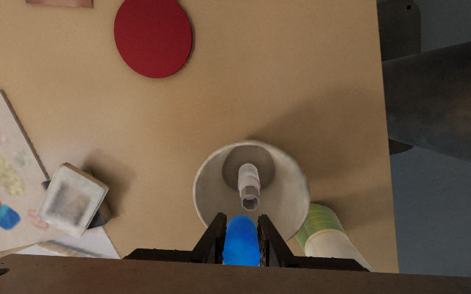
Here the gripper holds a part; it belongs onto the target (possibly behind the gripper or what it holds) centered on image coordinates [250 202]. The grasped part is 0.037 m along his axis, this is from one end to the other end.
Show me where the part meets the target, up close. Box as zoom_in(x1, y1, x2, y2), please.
zoom_in(190, 164, 320, 294)
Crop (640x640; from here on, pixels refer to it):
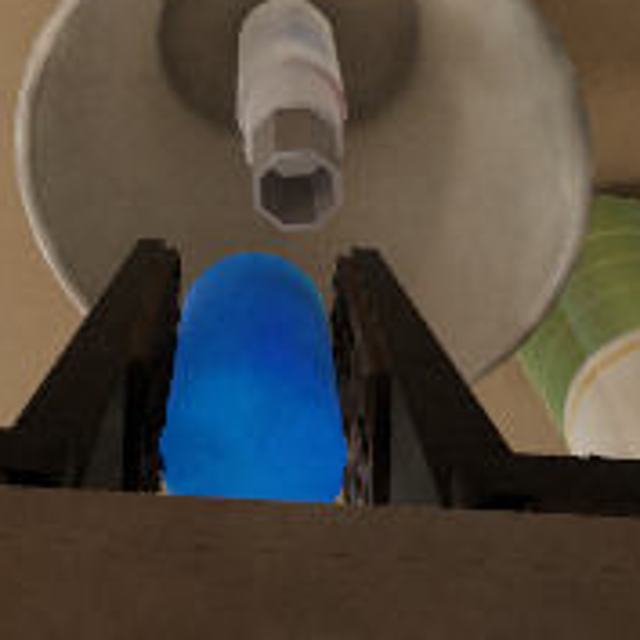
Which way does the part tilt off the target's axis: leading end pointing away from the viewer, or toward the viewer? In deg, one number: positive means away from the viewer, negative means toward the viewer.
11
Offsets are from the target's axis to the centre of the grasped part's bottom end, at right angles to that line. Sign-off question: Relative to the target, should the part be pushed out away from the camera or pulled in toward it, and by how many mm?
In toward the camera, 3 mm
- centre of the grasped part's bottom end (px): (254,323)
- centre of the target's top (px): (297,191)
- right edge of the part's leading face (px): (327,321)
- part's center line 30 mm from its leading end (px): (253,429)
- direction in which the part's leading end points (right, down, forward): [0.03, -0.06, 1.00]
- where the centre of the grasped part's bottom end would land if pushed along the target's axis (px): (254,204)
